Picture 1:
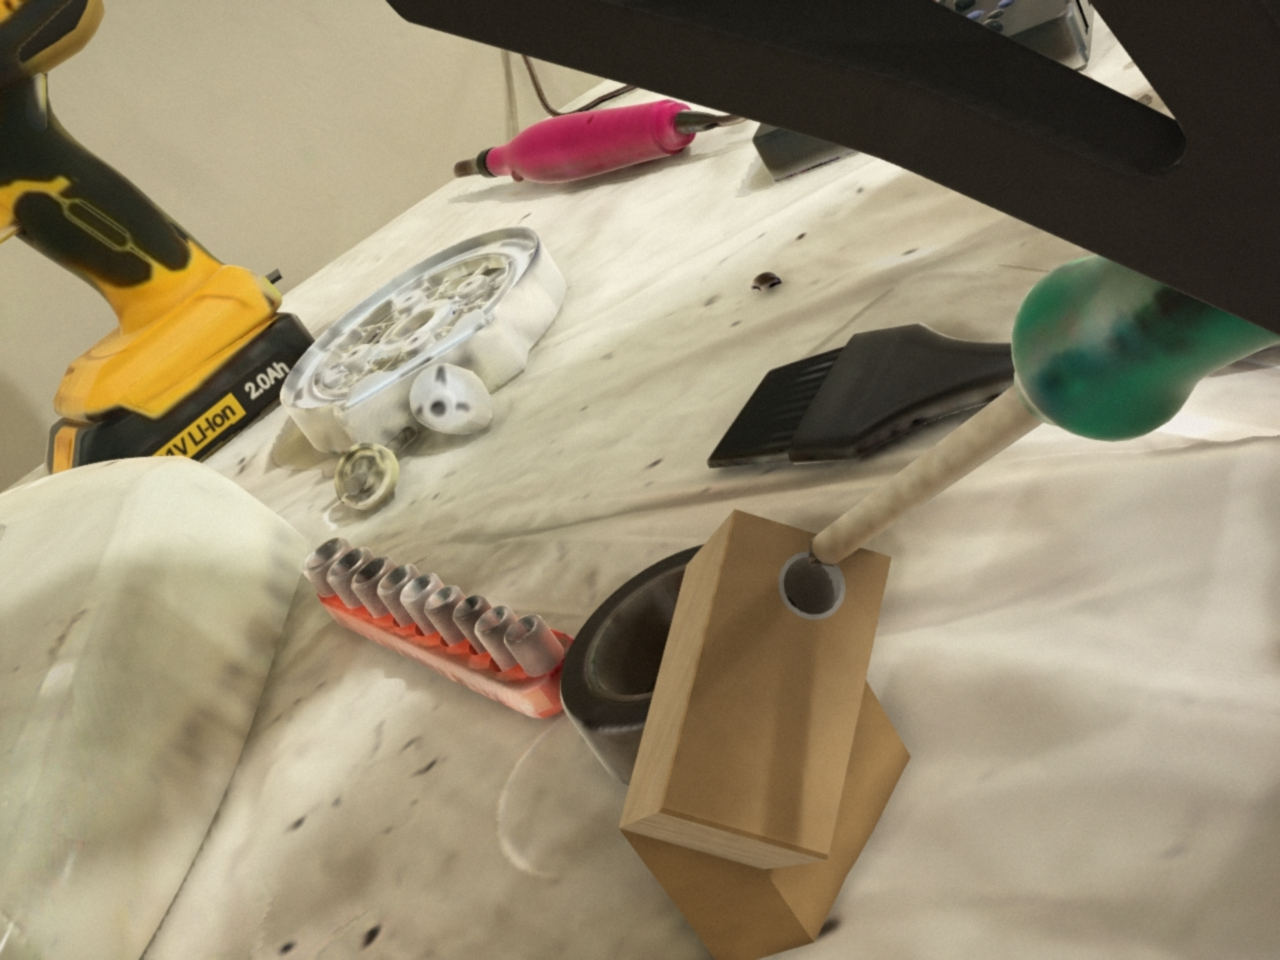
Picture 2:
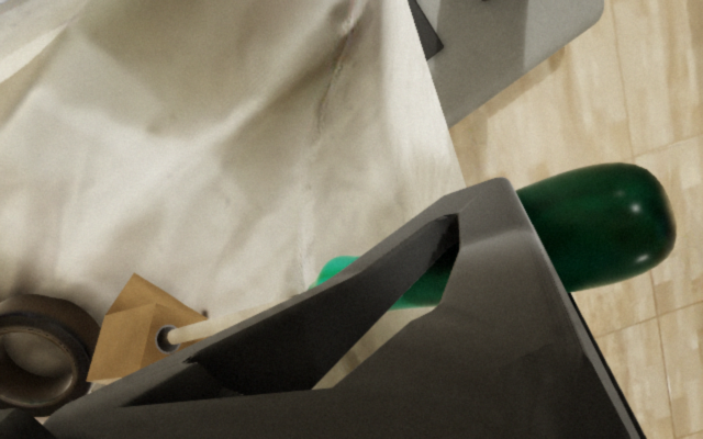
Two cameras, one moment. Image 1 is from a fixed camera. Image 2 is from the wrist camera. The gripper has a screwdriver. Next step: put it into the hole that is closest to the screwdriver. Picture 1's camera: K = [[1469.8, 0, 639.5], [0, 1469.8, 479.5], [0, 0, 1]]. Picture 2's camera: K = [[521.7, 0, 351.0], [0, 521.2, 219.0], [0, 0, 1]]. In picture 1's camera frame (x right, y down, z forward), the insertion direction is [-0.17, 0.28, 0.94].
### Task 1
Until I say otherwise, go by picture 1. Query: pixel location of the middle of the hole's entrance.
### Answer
(812, 585)
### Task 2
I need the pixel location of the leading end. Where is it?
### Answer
(812, 559)
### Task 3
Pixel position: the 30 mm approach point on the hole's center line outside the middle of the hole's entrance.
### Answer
(879, 532)
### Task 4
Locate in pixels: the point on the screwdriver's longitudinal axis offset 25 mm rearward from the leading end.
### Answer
(876, 513)
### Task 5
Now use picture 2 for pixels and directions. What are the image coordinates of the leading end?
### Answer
(162, 340)
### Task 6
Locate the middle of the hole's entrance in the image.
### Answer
(168, 339)
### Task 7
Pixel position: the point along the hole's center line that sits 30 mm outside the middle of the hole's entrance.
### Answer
(223, 329)
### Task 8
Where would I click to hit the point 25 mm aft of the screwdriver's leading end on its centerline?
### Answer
(207, 328)
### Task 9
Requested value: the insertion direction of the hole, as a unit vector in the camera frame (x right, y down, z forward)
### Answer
[-0.76, 0.23, 0.60]
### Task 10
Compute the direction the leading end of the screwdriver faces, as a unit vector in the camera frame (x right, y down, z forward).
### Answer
[-0.76, 0.28, 0.59]
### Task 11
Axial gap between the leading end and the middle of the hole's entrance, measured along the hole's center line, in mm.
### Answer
1.8 mm
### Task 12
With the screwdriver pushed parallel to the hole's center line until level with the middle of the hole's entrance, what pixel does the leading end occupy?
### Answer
(159, 340)
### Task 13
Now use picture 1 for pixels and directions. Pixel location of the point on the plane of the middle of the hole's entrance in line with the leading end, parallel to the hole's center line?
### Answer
(809, 562)
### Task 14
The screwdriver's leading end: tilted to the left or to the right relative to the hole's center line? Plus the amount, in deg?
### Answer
left, 3°
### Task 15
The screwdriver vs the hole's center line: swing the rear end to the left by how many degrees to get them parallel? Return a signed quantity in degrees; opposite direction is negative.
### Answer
3
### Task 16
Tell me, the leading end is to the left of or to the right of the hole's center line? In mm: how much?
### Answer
left, 0.3 mm
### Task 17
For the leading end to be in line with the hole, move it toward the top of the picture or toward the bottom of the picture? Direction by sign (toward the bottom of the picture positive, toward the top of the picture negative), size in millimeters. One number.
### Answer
3.4
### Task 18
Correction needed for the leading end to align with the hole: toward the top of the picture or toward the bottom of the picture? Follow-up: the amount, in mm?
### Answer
down, 3.4 mm
